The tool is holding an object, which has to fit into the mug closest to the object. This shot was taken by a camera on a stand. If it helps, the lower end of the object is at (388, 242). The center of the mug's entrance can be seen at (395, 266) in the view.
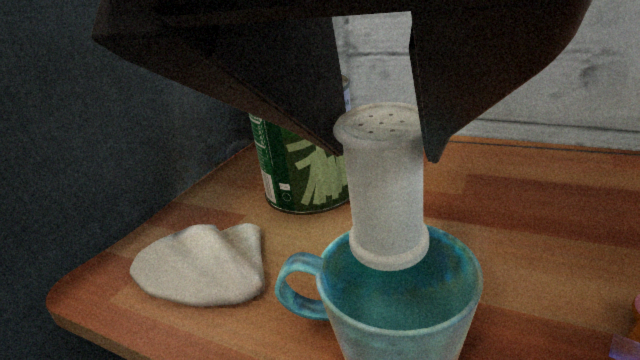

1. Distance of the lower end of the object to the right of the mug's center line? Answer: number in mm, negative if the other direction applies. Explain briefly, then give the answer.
Bottom at (388, 242), mug at (395, 266)
Gap along the axis ≈ 3.8 mm
Pushed straight in, it lands at (389, 250)
Its miss has a component of 6.2 px to the left
Scale that way ≈ 2.72 px/mm
Offset = 6.2 / 2.72 = 2.3 mm
So: -2.3
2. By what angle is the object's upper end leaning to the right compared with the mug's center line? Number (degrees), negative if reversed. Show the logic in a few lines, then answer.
Bottom at (388, 242)
50 mm back along its center line: (381, 124)
If it were straight, that would be at (383, 117)
The difference has a component of 2.4 px to the left
At about 3.24 px/mm, that's 2.4 / 3.24 = 0.7 mm
Its upper end leans asin(0.7 / 50) = 1° that way, so its bottom points to the right
So: -1
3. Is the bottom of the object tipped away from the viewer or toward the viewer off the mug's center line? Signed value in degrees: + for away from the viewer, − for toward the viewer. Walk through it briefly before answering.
If it were straight, the object would be seen about 52° from end-on
It's seen about 46° from end-on
Its upper end leans 52 - 46 = 6° toward the viewer, so its bottom points away from the viewer
So: 6
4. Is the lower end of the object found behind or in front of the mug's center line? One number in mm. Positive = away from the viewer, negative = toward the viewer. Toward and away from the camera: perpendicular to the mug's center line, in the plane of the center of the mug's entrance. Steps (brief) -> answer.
Bottom at (388, 242), mug at (395, 266)
Gap along the axis ≈ 3.8 mm
Pushed straight in, it lands at (389, 250)
Its miss has a component of 16.2 px away from the viewer
Scale that way ≈ 1.78 px/mm
Offset = 16.2 / 1.78 = 9.1 mm
So: 9.1
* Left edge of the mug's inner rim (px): (320, 266)
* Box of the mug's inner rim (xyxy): [320, 222, 477, 329]
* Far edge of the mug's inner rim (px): (393, 222)
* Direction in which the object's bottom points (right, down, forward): [0.14, 0.82, 0.55]
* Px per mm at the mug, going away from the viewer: 1.9
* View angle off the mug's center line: 48°
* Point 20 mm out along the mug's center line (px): (394, 221)
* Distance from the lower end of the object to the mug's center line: 9.4 mm
